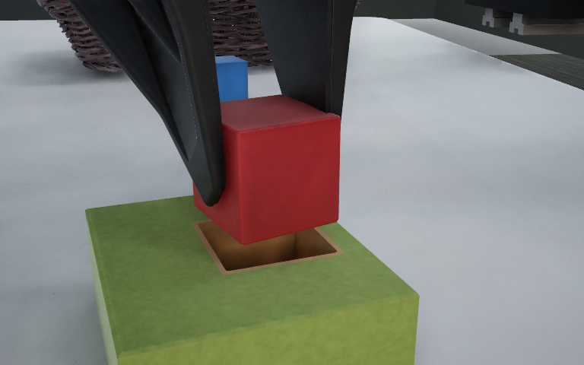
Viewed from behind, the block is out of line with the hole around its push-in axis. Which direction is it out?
Counterclockwise
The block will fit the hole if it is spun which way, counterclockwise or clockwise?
clockwise
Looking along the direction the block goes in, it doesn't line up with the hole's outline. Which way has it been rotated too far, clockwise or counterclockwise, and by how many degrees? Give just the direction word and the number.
counterclockwise 9.6
